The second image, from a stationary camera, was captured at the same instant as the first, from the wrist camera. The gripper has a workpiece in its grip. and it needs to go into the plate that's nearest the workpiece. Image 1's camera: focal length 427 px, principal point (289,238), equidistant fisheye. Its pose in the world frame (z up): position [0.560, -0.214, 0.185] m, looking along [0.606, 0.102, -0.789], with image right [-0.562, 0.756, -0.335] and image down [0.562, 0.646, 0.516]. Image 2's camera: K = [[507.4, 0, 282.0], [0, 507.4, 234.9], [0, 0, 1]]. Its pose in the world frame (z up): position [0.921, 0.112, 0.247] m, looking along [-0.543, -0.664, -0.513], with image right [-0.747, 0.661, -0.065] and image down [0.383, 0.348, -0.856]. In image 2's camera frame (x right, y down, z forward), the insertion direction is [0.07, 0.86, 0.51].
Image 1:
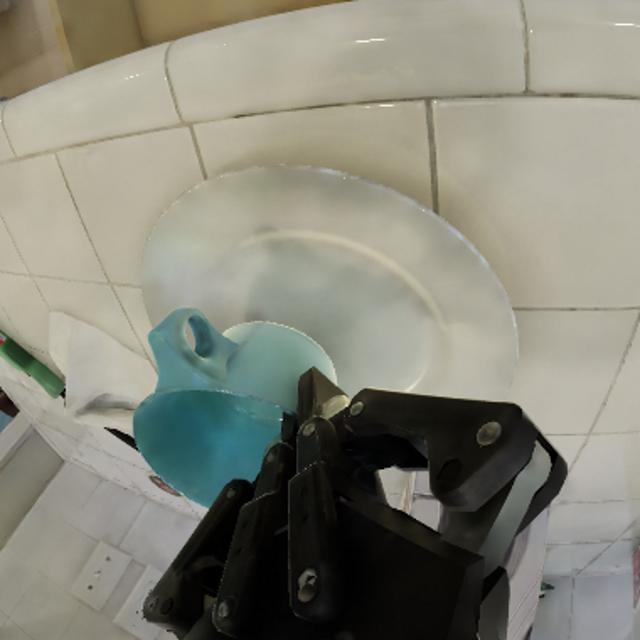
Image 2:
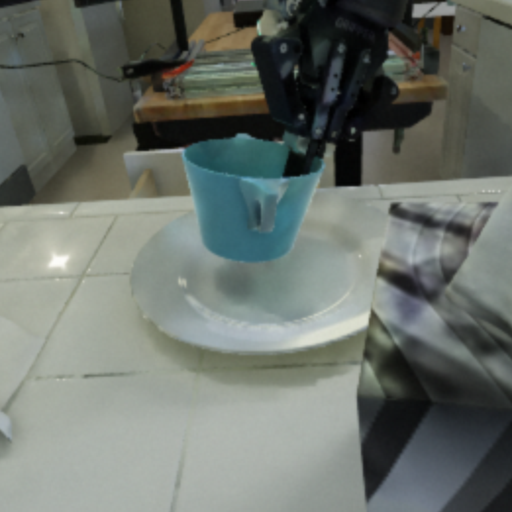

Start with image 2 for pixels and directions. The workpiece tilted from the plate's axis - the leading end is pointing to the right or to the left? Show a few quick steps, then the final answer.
Leading end at (247,242)
50 mm back along its center line: (251,178)
If it were straight, that would be at (240,181)
The difference has a component of 11.7 px to the right
At about 1.44 px/mm, that's 11.7 / 1.44 = 8.1 mm
Its tail end leans asin(8.1 / 50) = 9° that way, so its leading end points to the left
=> Left

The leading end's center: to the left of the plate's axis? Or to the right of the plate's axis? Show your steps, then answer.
Leading end at (247,242), plate at (272,252)
Gap along the axis ≈ 11.4 mm
Pushed straight in, it lands at (249,255)
Its miss has a component of 23.3 px to the left
Scale that way ≈ 1.33 px/mm
Offset = 23.3 / 1.33 = 17.5 mm
=> Left

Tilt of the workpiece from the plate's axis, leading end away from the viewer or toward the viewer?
Toward
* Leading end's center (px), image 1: (272,371)
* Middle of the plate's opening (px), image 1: (308,355)
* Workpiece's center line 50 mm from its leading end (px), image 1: (245,442)
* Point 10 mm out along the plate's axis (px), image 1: (302,368)
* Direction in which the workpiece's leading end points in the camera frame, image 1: [0.21, -0.40, 0.89]
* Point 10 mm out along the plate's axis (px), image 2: (271,240)
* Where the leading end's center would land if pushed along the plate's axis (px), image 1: (280,356)

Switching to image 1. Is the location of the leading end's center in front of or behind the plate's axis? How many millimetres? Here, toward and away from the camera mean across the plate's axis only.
Behind, 11.1 mm

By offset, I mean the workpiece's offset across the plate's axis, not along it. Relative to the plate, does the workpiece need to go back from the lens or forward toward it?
Forward toward the lens, 11.1 mm.

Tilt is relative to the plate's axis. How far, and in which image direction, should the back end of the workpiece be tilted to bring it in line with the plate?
5° to the left

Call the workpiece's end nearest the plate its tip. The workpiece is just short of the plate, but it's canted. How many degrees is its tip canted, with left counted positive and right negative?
+5°
